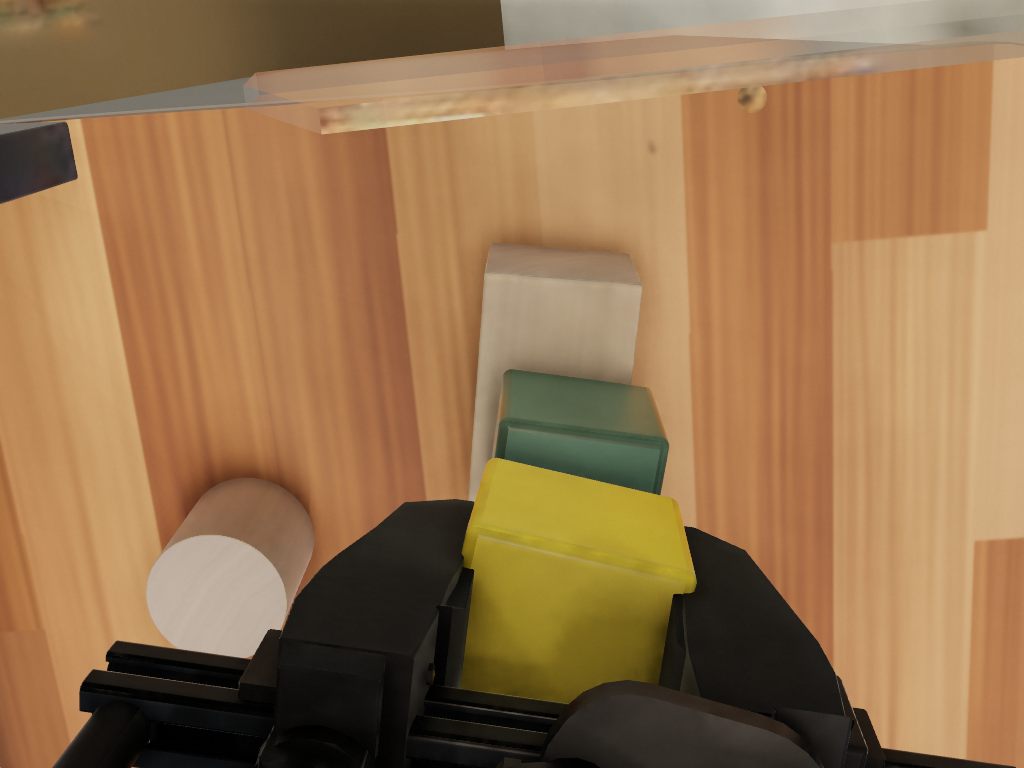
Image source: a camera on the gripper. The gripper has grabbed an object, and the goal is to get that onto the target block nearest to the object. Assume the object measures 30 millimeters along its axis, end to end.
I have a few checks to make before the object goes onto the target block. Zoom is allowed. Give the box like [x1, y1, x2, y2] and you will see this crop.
[240, 318, 690, 768]
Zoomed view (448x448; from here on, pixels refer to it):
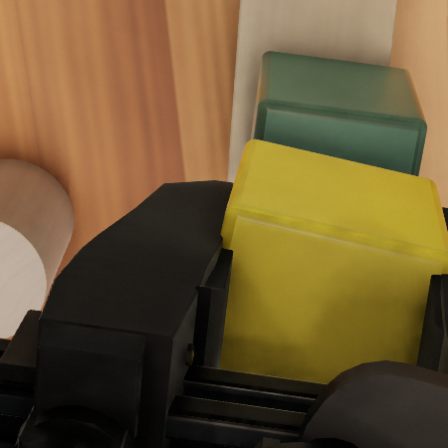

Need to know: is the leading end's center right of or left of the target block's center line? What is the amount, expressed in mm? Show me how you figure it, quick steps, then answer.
Leading end at [321, 243], target block at [331, 191]
Gap along the axis ≈ 19.7 mm
Pushed straight on, it lands at [318, 191]
Its miss has a component of 12.9 px left
Scale that way ≈ 6.05 px/mm
Offset = 12.9 / 6.05 = 2.1 mm
Answer: Left, 2.1 mm

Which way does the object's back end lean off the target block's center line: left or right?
Left

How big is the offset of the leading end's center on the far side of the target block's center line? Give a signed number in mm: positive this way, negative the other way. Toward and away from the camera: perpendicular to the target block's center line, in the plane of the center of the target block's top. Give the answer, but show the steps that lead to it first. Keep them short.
Leading end at [321, 243], target block at [331, 191]
Gap along the axis ≈ 19.7 mm
Pushed straight on, it lands at [318, 191]
Its miss has a component of 1.8 px toward the camera
Scale that way ≈ 5.58 px/mm
Offset = 1.8 / 5.58 = 0.3 mm
Answer: -0.3

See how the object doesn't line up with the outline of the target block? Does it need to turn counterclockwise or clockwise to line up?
counterclockwise

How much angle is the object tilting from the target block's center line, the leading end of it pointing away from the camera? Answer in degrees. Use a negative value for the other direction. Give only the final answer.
5

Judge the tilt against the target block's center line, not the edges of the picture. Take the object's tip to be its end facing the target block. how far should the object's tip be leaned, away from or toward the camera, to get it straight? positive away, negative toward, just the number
-5°

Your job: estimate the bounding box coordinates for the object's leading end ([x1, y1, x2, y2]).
[209, 134, 438, 349]

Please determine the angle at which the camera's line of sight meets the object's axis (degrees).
21 deg

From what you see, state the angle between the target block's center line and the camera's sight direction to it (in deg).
23 deg

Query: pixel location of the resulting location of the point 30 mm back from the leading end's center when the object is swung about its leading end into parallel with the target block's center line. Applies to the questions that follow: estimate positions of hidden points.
[328, 350]

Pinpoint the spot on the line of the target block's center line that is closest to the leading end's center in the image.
[336, 244]
